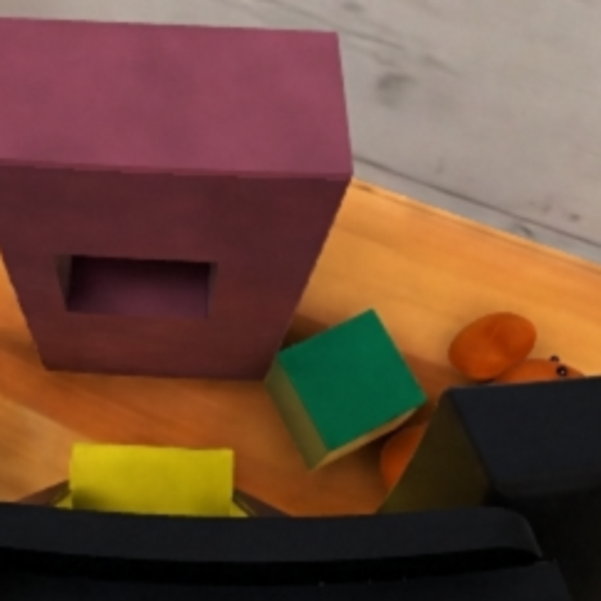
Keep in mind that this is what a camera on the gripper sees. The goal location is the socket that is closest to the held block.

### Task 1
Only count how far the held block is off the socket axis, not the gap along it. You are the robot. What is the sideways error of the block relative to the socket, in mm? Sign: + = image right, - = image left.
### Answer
+5.5 mm
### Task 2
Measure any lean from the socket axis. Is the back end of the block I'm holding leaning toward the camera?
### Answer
No.
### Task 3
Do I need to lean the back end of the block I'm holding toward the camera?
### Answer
Yes.
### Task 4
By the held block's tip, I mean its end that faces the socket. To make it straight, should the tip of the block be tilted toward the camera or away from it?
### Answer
The tip should be tilted 6° away from the camera.
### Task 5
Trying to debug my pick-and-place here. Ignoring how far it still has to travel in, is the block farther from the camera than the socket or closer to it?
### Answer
Farther
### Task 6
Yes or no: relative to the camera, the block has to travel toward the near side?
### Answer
Yes
